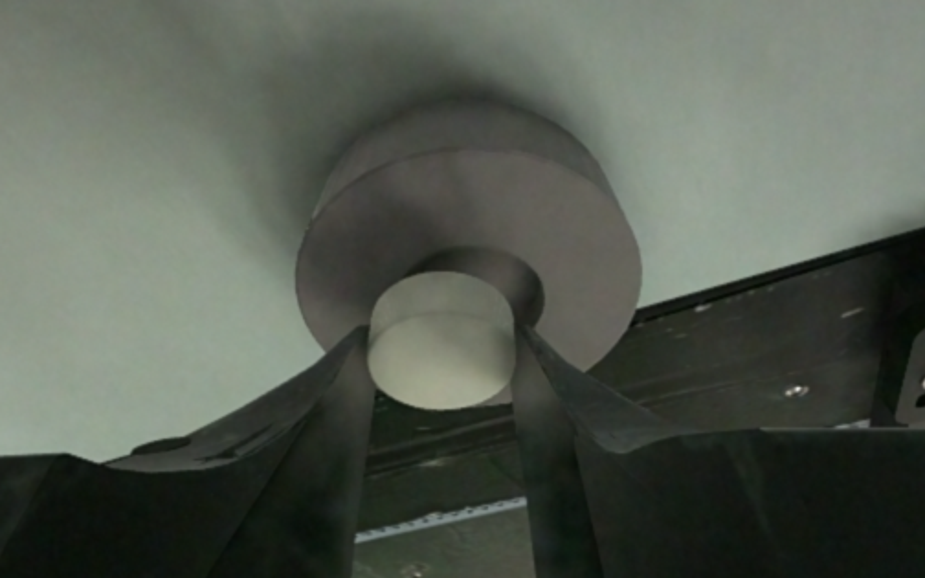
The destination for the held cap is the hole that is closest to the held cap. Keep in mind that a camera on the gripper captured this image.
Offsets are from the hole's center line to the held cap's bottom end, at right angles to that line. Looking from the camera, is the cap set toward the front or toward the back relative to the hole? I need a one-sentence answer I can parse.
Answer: It is set toward the back.

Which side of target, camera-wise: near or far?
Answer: Far.

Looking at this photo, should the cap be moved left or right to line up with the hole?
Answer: It should be moved right.

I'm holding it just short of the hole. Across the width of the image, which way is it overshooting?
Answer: To the left.

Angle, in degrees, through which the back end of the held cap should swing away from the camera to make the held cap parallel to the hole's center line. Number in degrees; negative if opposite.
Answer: 0

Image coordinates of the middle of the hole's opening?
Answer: [470, 304]

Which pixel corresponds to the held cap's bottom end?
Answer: [443, 325]

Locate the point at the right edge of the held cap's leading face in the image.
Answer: [513, 324]

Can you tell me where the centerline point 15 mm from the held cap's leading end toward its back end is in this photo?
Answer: [442, 363]

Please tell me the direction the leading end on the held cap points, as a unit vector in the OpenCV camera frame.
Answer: [-0.04, -0.61, 0.79]

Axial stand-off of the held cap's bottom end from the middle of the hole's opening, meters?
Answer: 0.0071 m

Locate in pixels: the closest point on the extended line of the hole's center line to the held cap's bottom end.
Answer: [471, 321]

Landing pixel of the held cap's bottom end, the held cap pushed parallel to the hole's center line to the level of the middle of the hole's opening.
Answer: [443, 309]

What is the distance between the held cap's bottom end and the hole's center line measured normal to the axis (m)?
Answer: 0.0088 m
